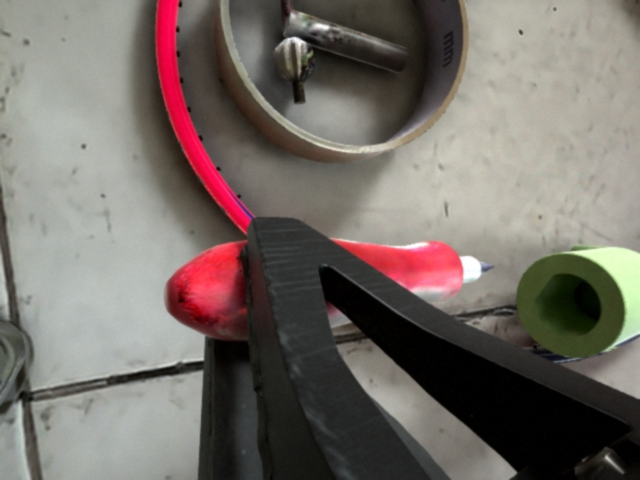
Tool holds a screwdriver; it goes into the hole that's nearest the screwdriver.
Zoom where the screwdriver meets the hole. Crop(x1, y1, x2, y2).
crop(280, 100, 640, 460)
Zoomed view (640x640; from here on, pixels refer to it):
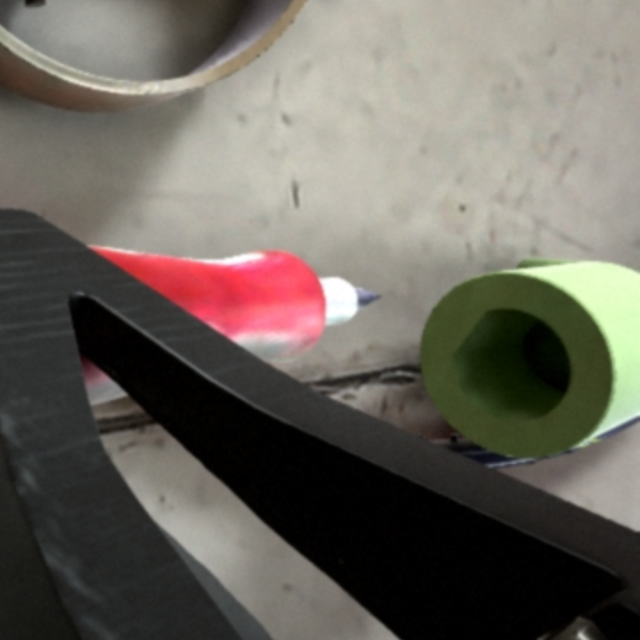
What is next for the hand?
Shift the screwdriver 17 mm toward the bottom of the picture and 9 mm nearer to the camera. Then push it straight in.
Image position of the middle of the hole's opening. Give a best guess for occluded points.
[508, 364]
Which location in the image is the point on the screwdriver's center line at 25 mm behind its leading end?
[302, 303]
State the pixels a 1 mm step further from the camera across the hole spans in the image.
5.4
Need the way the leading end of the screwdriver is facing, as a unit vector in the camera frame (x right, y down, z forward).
[0.76, -0.01, 0.65]
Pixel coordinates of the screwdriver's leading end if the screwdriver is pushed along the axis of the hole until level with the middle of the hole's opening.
[436, 289]
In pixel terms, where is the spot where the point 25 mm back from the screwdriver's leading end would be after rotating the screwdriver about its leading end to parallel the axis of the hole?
[303, 307]
